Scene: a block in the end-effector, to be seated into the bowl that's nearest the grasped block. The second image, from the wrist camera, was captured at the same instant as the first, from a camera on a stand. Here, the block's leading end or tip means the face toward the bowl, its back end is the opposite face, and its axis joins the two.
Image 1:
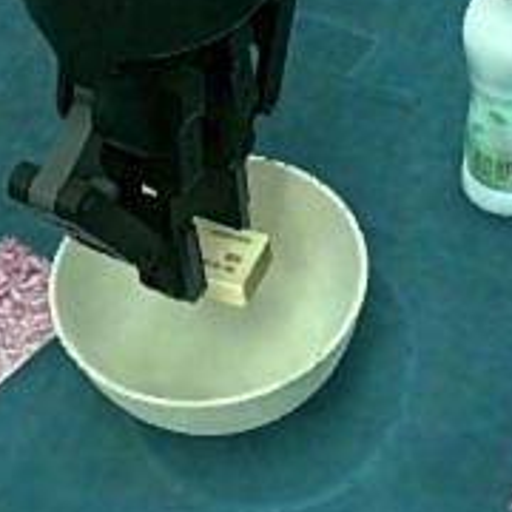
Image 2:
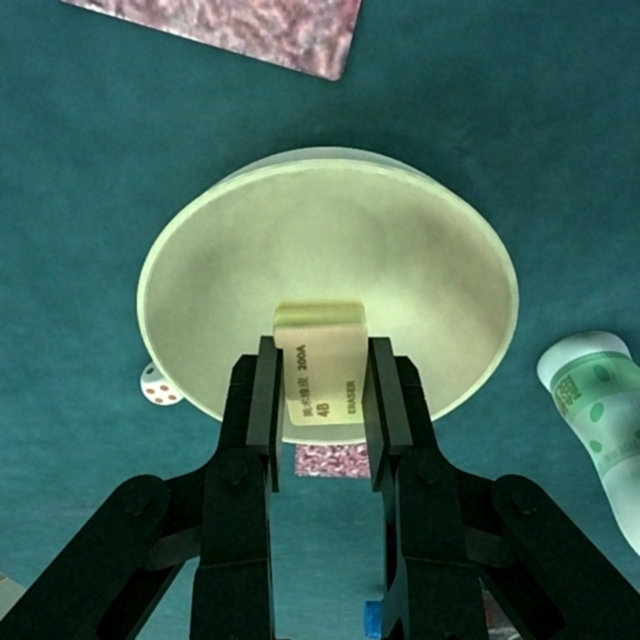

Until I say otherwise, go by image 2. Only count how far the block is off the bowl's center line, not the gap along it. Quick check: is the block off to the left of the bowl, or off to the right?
It's off to the left.
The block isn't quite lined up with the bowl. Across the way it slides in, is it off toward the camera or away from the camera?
away
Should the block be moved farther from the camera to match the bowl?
No
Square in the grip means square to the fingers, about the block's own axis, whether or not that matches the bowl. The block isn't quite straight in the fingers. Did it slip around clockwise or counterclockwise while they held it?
It slipped around counterclockwise, 6 degrees.
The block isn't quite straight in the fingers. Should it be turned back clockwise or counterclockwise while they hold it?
It should be turned back clockwise, 6 degrees.
